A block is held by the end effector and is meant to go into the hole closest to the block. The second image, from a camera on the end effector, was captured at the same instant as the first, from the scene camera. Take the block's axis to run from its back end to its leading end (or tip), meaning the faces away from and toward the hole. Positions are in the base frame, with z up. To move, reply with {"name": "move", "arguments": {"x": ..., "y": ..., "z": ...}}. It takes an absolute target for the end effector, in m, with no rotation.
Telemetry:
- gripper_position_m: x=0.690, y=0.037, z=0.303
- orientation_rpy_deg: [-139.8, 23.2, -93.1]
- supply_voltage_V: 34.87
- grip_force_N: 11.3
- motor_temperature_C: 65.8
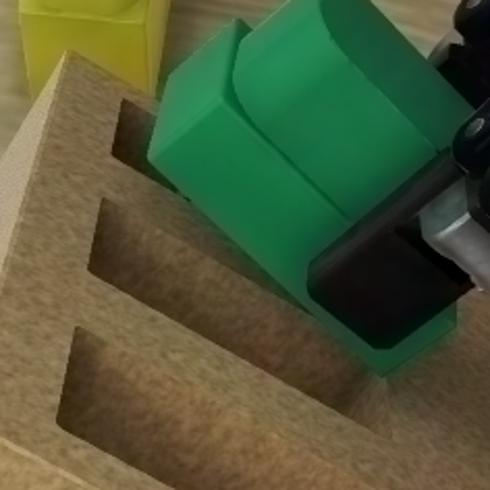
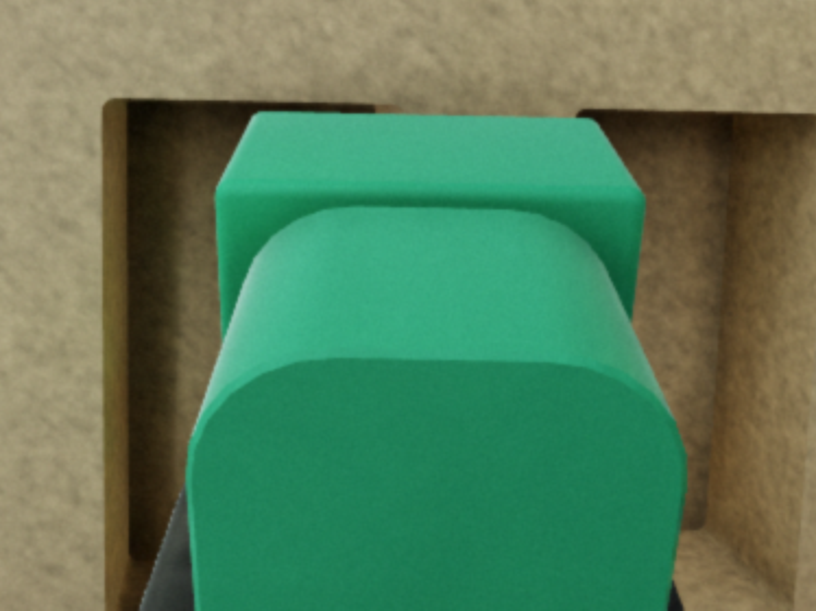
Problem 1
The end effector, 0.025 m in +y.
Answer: {"name": "move", "arguments": {"x": 0.690, "y": 0.062, "z": 0.303}}
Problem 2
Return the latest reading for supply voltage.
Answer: 34.87 V
